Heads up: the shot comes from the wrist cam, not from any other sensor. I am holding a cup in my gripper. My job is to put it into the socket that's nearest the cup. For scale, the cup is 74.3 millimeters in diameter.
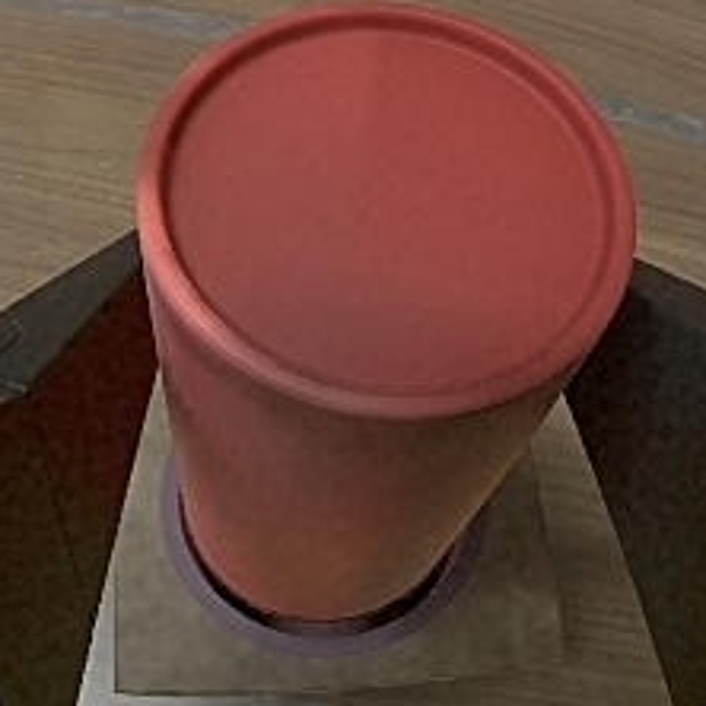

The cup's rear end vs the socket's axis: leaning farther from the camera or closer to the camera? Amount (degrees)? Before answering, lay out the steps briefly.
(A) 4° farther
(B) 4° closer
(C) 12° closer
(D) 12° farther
If it were straight, the cup would be seen about 17° from end-on
It's seen about 13° from end-on
Its rear end leans 17 - 13 = 4° closer to the camera, so its bottom points farther from the camera
=> B

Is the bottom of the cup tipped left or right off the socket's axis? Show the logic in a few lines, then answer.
Bottom at (322, 484)
50 mm back along its center line: (336, 430)
If it were straight, that would be at (324, 414)
The difference has a component of 11.6 px right
At about 4.96 px/mm, that's 11.6 / 4.96 = 2.3 mm
Its rear end leans asin(2.3 / 50) = 3° that way, so its bottom points left
=> Left
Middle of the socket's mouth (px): (324, 494)
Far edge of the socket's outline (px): (329, 365)
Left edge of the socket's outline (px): (179, 486)
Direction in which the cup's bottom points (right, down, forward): [0.00, 0.57, 0.82]
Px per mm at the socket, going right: 3.7

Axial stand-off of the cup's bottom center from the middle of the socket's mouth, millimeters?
Unclear at this size: roughly 0 to 15 mm. A closer look would settle it.
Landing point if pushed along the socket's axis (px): (322, 492)
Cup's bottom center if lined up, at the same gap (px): (325, 486)
